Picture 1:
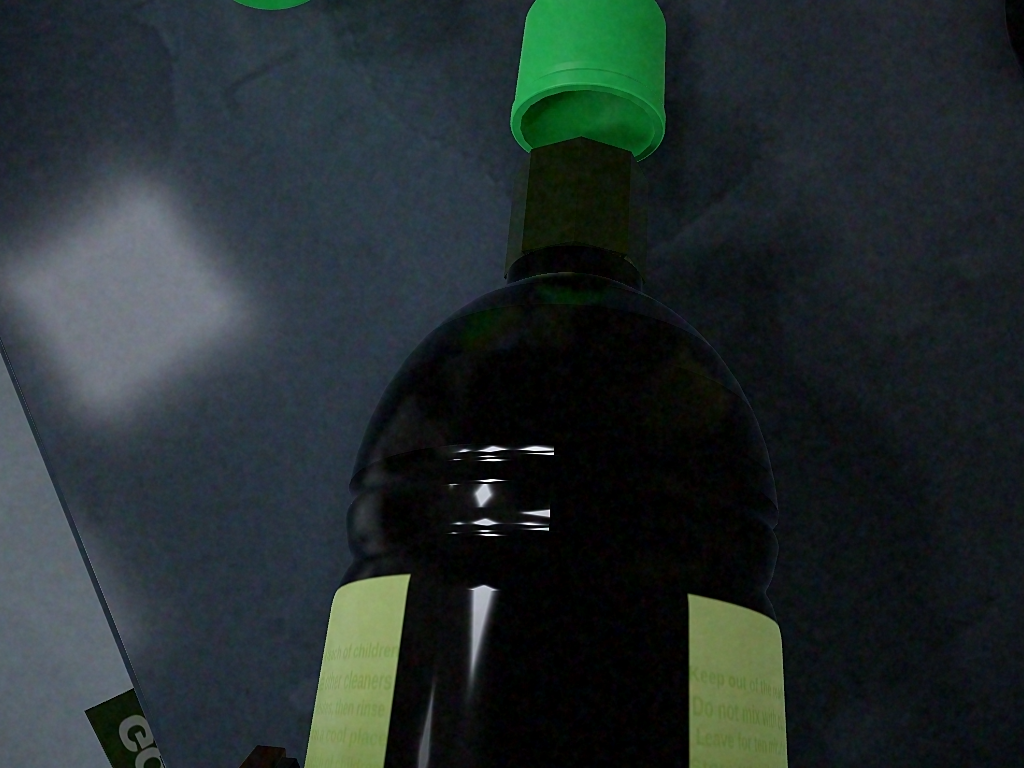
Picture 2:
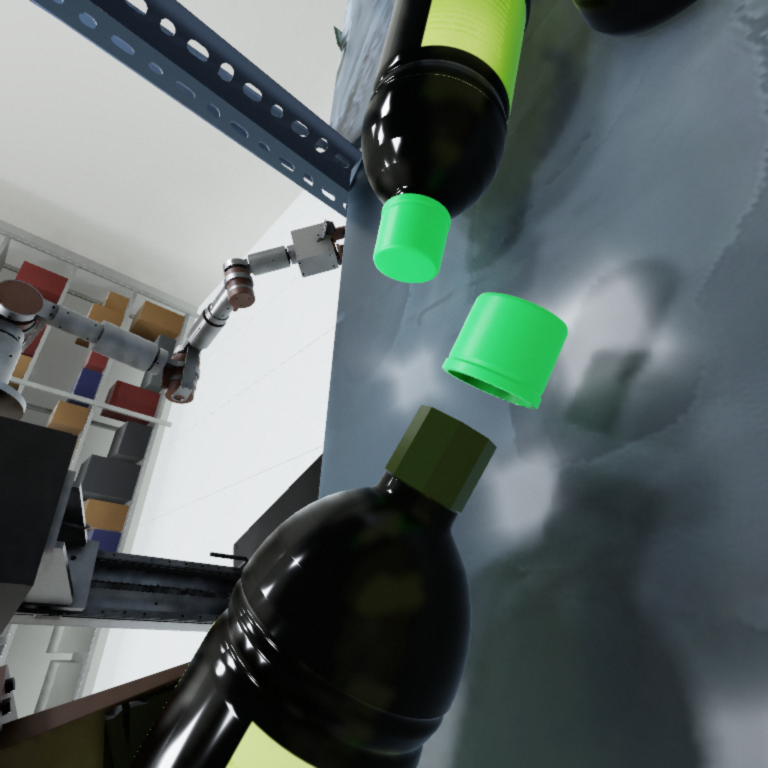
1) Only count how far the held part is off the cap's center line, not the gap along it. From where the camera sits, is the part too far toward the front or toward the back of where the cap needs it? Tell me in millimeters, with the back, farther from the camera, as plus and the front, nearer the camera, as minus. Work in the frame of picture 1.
-5 mm
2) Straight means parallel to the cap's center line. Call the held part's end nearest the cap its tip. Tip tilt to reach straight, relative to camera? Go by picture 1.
7° toward the camera.
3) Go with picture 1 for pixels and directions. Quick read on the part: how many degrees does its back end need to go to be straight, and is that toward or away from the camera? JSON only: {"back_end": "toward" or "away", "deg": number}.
{"back_end": "away", "deg": 7}
